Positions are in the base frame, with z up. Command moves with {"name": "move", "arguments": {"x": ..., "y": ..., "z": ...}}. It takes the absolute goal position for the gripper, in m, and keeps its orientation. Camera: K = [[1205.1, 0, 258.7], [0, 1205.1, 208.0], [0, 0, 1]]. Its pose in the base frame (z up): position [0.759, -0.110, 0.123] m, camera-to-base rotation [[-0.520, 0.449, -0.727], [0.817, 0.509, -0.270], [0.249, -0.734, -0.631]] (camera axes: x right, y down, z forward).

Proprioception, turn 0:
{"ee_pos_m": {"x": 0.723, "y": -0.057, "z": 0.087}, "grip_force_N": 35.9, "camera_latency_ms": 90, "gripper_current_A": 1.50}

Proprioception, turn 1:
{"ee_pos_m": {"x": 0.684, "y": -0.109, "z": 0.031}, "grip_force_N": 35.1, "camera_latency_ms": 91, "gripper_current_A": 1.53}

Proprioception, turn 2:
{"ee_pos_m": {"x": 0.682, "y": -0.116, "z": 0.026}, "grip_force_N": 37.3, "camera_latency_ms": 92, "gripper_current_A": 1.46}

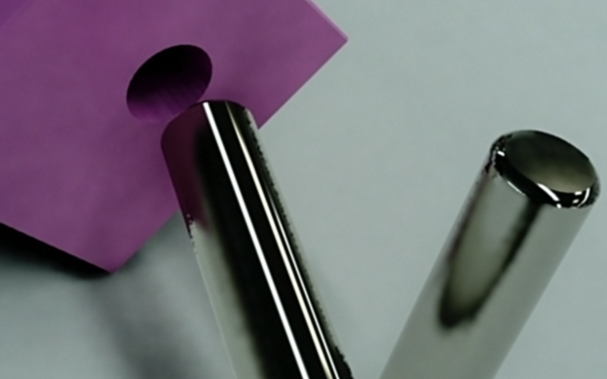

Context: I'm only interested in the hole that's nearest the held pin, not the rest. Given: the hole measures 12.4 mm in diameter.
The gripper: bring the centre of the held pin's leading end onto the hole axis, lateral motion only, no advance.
{"name": "move", "arguments": {"x": 0.681, "y": -0.115, "z": 0.024}}
